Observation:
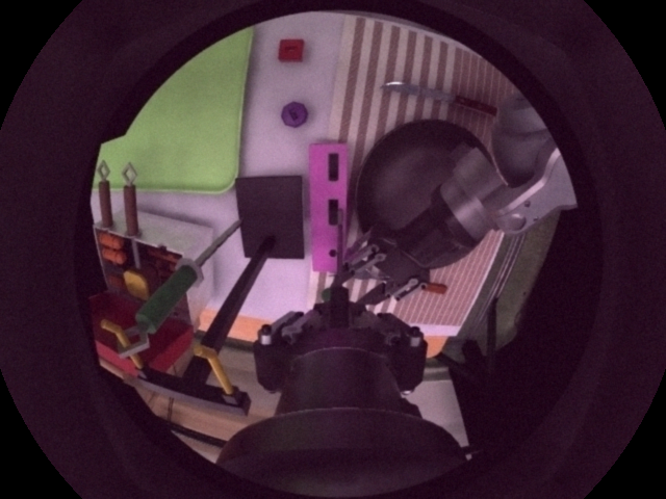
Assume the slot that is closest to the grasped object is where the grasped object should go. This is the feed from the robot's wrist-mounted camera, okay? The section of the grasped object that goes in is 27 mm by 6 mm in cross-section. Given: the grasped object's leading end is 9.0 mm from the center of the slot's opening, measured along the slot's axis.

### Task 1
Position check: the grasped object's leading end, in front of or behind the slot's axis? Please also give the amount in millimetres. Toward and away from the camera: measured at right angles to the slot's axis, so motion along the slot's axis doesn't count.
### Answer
behind, 1 mm

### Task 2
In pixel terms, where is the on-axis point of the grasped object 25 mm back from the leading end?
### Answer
(340, 232)

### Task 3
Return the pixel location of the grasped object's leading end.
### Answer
(340, 216)

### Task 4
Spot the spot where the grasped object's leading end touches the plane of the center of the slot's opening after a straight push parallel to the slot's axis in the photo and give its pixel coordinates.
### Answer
(340, 214)

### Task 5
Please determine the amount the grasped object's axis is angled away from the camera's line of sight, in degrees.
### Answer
46 degrees

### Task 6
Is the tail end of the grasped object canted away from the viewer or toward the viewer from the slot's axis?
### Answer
away

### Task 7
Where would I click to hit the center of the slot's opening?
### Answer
(333, 212)
